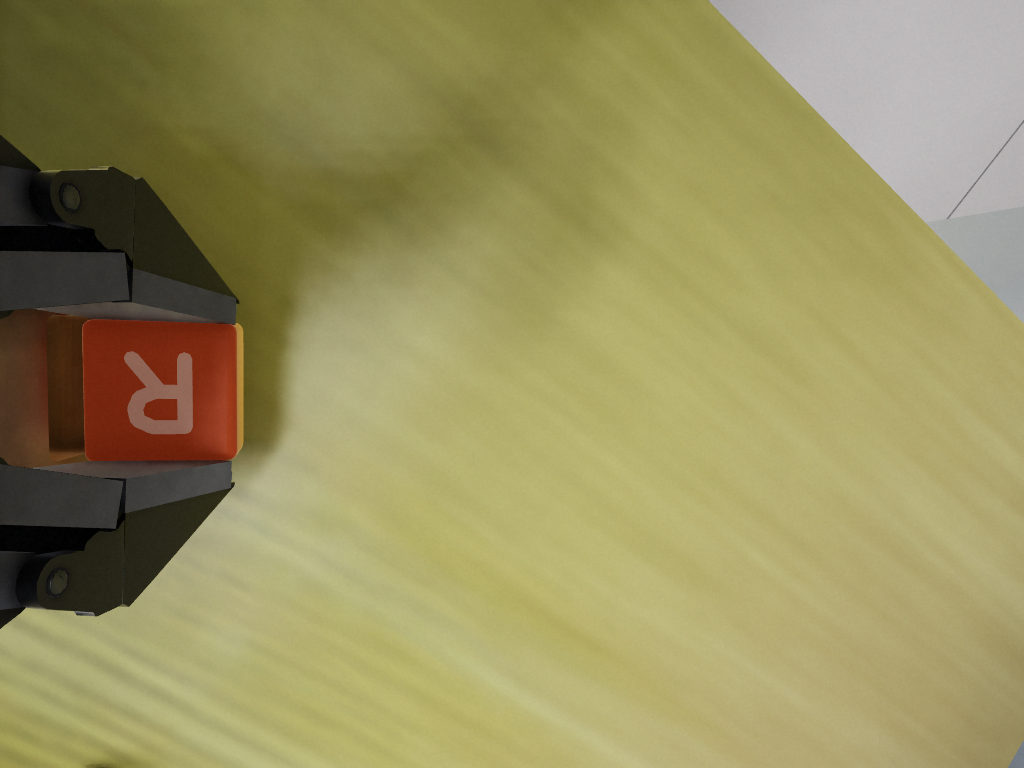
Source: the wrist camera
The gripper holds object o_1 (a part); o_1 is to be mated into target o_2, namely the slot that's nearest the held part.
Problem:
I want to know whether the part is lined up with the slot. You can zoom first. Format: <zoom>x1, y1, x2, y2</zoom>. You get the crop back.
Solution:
<zoom>0, 240, 350, 590</zoom>
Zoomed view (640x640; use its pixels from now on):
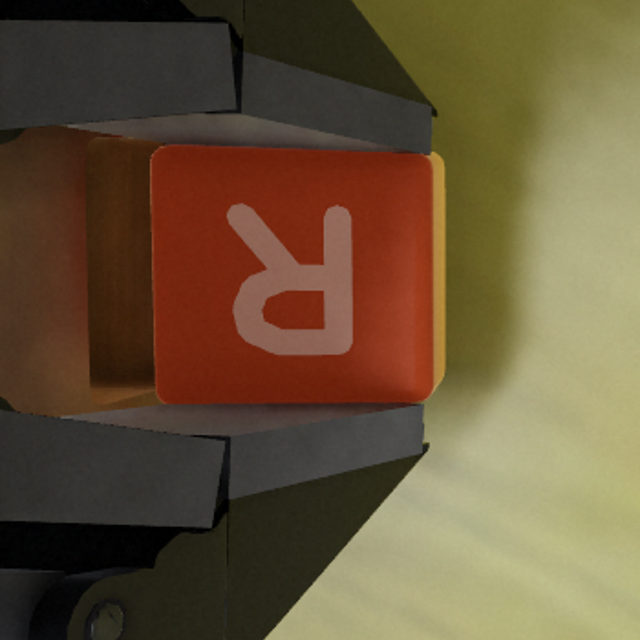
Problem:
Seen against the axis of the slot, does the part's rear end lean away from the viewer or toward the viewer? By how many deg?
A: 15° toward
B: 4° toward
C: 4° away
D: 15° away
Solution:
D
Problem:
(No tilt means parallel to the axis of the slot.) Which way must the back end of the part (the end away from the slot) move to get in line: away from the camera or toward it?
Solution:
Toward it
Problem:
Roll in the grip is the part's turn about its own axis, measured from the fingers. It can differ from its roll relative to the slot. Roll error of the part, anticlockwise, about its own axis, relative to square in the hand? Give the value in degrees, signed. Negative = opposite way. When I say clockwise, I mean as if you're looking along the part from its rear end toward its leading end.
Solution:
7
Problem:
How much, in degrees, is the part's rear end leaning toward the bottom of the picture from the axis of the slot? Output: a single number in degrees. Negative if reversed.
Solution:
-1
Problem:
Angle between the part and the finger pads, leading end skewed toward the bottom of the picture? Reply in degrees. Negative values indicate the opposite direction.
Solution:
1
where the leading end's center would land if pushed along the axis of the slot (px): (112, 270)
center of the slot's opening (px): (129, 268)
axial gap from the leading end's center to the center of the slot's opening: 6.8 mm
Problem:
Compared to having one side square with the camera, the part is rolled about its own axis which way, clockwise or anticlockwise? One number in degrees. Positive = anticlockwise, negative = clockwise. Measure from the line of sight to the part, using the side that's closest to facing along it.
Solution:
7
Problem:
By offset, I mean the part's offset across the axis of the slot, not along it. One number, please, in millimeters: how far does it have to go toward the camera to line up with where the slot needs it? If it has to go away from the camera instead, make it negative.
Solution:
-3.3 mm
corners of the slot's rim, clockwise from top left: (84, 136), (166, 139), (170, 386), (90, 408)
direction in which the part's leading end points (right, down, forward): [-0.97, -0.01, -0.24]
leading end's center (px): (167, 271)
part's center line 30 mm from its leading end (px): (430, 274)
